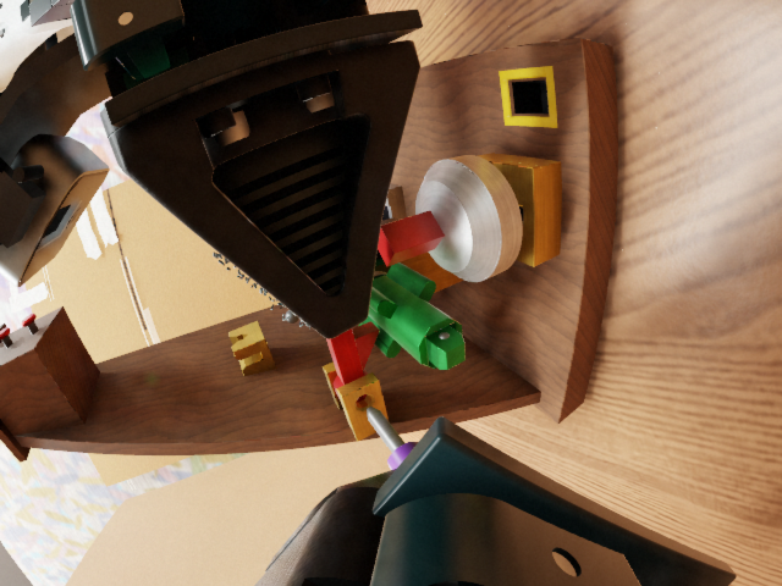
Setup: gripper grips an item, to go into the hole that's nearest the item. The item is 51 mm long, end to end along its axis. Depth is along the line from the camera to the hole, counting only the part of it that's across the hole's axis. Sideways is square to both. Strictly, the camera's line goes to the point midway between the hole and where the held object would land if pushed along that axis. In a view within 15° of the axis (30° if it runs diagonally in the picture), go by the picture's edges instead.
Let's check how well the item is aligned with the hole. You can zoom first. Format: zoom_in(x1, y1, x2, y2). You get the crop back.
zoom_in(330, 360, 460, 490)
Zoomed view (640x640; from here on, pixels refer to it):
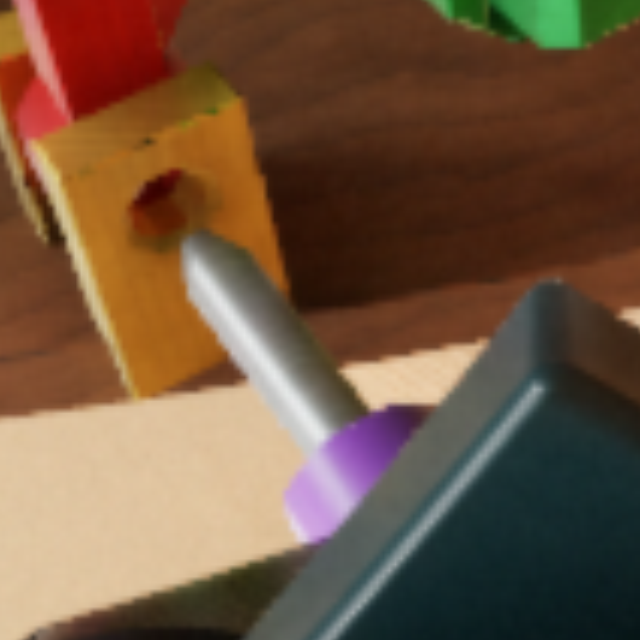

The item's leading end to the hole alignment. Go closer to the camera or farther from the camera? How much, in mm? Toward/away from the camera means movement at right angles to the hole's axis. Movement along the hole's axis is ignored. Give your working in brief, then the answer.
Leading end at (196, 241), hole at (172, 210)
Gap along the axis ≈ 1.8 mm
Pushed straight in, it lands at (186, 228)
Its miss has a component of 22.4 px farther from the camera
Scale that way ≈ 8.57 px/mm
Offset = 22.4 / 8.57 = 2.6 mm
Final answer: 2.6 mm closer

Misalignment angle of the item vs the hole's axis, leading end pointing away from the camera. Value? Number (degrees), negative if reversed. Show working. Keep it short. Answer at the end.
Leading end at (196, 241)
20 mm back along its center line: (326, 416)
If it were straight, that would be at (317, 401)
The difference has a component of 20.0 px farther from the camera
At about 7.98 px/mm, that's 20.0 / 7.98 = 2.5 mm
Its back end leans asin(2.5 / 20) = 7° that way, so its leading end points closer to the camera
Final answer: -7

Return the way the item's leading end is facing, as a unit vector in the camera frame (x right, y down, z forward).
[-0.51, -0.45, 0.73]

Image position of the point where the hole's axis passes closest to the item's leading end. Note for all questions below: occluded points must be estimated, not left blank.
(182, 223)

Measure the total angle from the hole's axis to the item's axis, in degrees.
7
